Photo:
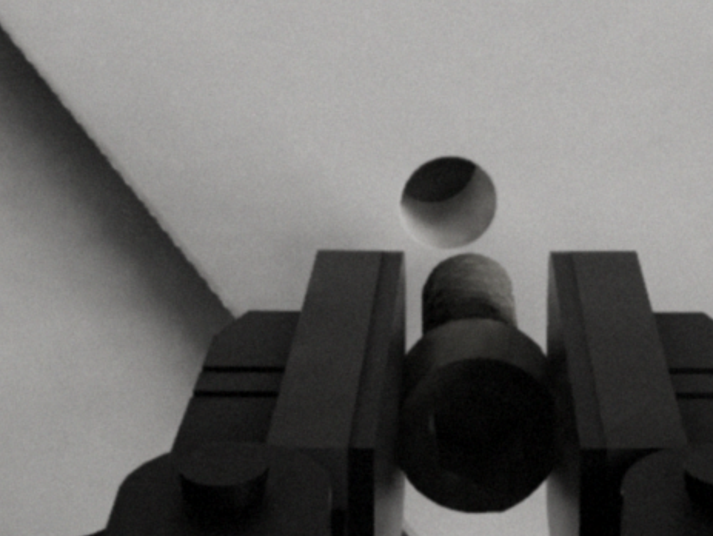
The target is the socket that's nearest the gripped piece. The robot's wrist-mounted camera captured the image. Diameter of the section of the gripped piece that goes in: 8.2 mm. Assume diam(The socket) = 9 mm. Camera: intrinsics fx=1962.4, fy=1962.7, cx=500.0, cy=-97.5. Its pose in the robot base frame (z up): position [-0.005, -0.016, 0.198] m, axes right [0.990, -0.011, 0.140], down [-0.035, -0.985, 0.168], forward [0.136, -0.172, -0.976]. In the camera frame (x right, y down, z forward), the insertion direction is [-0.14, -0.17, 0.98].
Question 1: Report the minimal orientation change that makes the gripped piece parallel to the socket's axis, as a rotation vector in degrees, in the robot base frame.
[0, 6, 0]
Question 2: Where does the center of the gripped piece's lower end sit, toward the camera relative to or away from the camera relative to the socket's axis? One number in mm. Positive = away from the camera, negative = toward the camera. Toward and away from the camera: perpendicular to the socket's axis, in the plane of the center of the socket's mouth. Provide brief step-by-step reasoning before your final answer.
Leading end at (467, 296), socket at (448, 203)
Gap along the axis ≈ 12.4 mm
Pushed straight in, it lands at (451, 249)
Its miss has a component of 44.0 px away from the camera
Scale that way ≈ 9.97 px/mm
Offset = 44.0 / 9.97 = 4.4 mm
So: 4.4
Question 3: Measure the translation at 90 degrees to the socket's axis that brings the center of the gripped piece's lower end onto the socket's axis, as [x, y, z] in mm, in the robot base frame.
[-0.3, 4.5, 0.0]
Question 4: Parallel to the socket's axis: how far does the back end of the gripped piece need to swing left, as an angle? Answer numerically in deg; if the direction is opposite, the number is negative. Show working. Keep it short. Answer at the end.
Leading end at (467, 296)
20 mm back along its center line: (474, 390)
If it were straight, that would be at (498, 388)
The difference has a component of 23.9 px left
At about 12.68 px/mm, that's 23.9 / 12.68 = 1.9 mm
Its back end leans asin(1.9 / 20) = 5° that way, so its leading end points right
So: -5
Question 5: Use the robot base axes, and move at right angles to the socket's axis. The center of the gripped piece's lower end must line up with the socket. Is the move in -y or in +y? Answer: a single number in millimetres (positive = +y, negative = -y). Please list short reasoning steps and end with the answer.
Move right ≈ 1.1 mm, along [0.95, 0.30, 0.00]
Move away from the camera ≈ -4.4 mm, along [0.30, -0.95, 0.00]
y: 1.1 × 0.3 + -4.4 × -0.95 = 4.5 mm
So: 4.5
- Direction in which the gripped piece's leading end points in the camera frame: [-0.04, -0.18, 0.98]
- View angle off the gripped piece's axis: 22°
